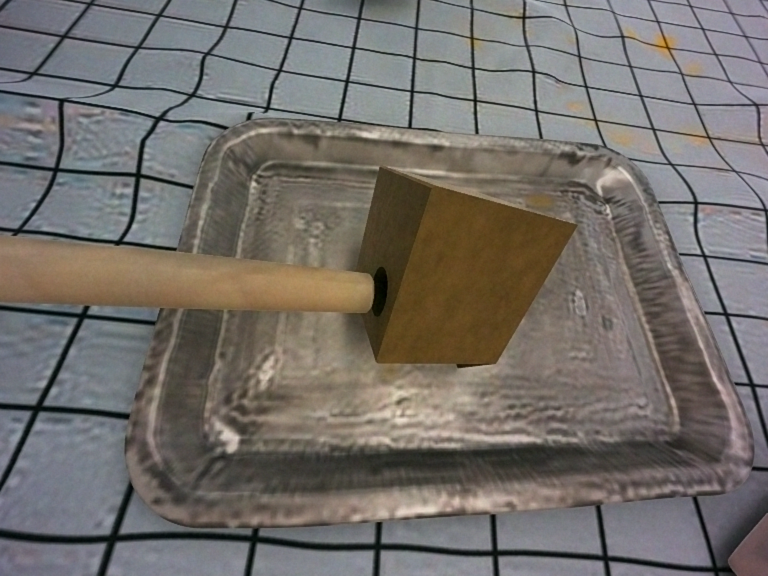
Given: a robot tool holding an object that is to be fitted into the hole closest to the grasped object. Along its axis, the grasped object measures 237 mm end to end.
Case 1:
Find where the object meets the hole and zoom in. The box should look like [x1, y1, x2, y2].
[240, 180, 460, 400]
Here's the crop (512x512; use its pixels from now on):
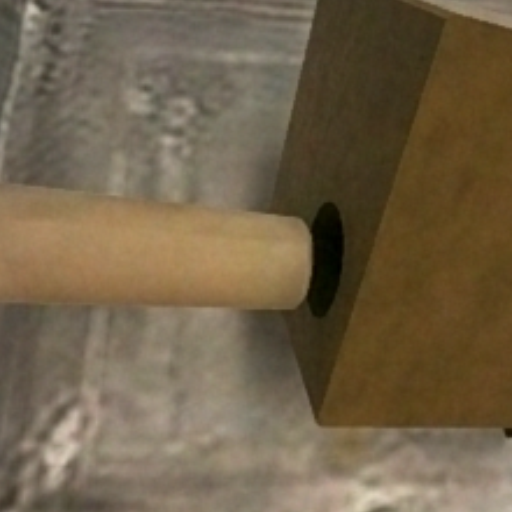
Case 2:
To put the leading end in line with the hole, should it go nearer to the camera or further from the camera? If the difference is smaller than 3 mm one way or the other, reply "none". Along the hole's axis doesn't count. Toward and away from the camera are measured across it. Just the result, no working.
none
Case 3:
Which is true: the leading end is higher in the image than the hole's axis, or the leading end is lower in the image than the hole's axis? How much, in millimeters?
0.8 mm lower
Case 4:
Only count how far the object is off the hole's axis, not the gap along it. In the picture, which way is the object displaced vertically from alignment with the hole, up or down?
Down
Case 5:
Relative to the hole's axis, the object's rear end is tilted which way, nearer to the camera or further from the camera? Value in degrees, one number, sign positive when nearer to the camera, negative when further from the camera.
-4
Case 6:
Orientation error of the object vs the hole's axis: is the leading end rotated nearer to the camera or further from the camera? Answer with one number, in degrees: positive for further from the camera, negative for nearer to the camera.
-4
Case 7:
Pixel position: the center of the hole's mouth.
(322, 259)
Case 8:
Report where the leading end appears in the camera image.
(303, 264)
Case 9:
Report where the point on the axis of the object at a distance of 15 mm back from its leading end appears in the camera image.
(183, 255)
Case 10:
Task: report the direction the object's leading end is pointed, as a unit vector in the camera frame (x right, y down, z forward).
[0.96, 0.08, 0.27]
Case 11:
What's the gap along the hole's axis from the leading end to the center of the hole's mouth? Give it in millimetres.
2.9 mm
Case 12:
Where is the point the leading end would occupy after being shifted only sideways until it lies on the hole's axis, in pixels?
(301, 257)
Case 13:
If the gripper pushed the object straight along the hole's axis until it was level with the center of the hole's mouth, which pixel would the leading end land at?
(324, 266)
